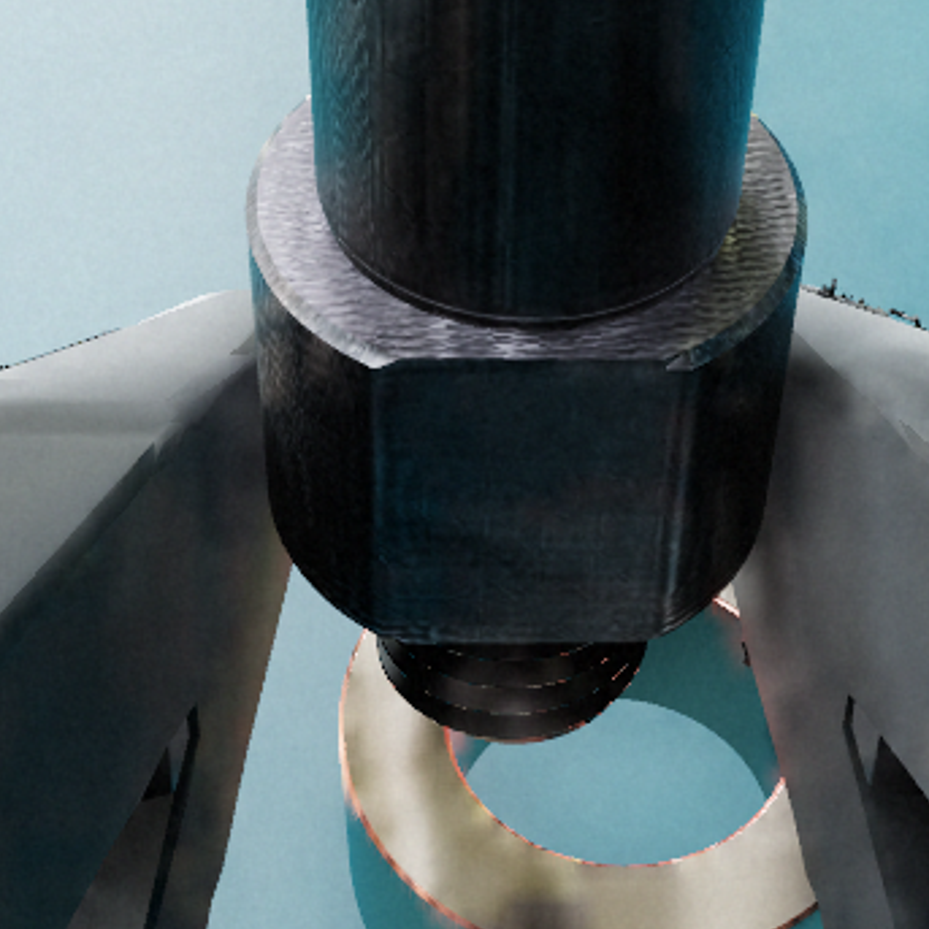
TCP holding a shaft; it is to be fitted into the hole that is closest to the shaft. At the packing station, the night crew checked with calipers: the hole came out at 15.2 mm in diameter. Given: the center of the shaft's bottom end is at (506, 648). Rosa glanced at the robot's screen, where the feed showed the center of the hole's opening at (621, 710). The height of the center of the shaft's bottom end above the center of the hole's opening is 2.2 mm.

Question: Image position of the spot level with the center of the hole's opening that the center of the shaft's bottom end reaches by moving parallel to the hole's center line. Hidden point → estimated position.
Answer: (506, 677)
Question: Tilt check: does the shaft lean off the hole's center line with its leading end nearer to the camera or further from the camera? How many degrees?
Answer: nearer, 1°
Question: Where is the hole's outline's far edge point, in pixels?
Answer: (622, 572)
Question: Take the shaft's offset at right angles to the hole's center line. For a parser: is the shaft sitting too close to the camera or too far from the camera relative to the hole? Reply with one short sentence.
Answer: It is too far from the camera.
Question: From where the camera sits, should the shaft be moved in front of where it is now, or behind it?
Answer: in front
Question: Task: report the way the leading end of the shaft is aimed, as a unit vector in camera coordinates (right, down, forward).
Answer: [-0.05, 0.73, 0.68]
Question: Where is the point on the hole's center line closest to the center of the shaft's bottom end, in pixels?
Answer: (623, 681)
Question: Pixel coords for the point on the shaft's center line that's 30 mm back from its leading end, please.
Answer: (525, 113)
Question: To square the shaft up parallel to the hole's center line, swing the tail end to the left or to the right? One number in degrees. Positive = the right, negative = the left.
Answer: -1
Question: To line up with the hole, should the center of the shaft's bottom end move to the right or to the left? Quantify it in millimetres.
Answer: right, 5.2 mm
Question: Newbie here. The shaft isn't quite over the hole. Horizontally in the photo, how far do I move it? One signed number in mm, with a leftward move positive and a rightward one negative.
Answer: -5.2 mm
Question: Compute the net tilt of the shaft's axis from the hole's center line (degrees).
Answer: 1°
